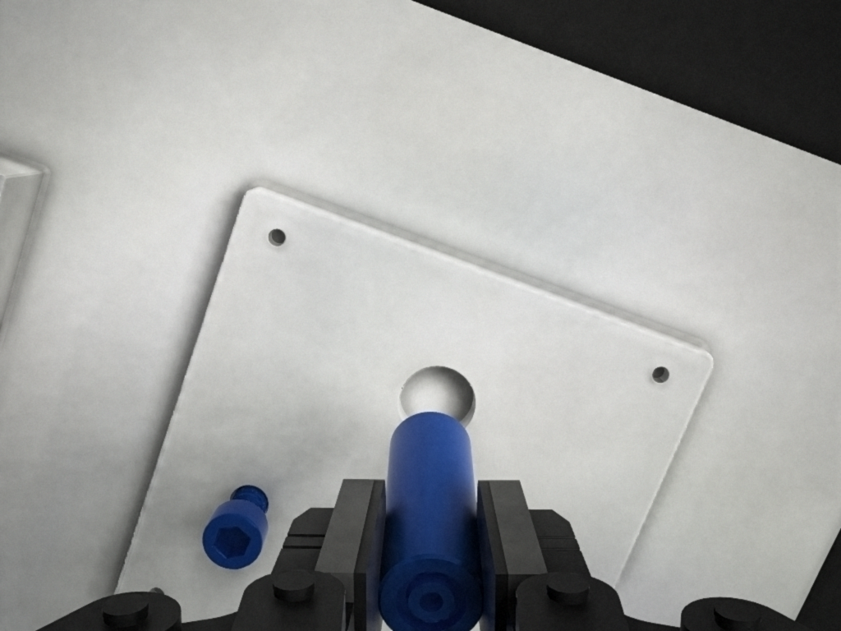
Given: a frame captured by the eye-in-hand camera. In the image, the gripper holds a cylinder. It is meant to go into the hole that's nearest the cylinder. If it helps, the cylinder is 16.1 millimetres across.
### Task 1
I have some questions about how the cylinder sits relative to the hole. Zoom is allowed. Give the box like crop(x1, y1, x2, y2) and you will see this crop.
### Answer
crop(280, 241, 670, 631)
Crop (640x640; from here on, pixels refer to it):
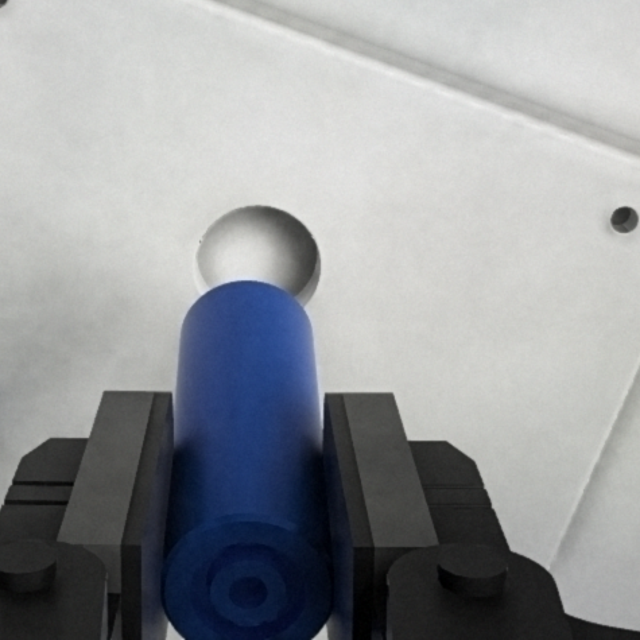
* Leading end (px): [246, 338]
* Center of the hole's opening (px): [257, 266]
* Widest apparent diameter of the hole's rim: 126 px
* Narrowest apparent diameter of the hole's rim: 118 px
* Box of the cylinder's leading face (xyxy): [180, 278, 313, 397]
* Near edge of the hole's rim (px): [255, 206]
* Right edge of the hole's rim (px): [320, 265]
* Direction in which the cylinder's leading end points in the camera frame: [0.01, -0.33, 0.94]
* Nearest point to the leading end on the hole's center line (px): [260, 331]
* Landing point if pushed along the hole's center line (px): [245, 273]
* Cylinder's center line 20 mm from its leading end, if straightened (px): [247, 402]

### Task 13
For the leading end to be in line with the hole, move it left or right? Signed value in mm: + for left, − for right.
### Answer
-1.6

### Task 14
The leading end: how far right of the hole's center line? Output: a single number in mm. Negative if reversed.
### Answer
-1.6

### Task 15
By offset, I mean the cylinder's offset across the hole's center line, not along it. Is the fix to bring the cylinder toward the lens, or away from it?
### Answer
Toward the lens, 0.9 mm.

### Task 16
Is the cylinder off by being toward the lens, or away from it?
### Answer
Away from the lens, 0.9 mm.

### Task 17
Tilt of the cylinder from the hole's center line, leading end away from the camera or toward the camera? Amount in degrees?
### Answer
7.5 degrees toward

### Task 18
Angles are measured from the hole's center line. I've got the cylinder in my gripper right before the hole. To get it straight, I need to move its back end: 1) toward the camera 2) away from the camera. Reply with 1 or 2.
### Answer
1
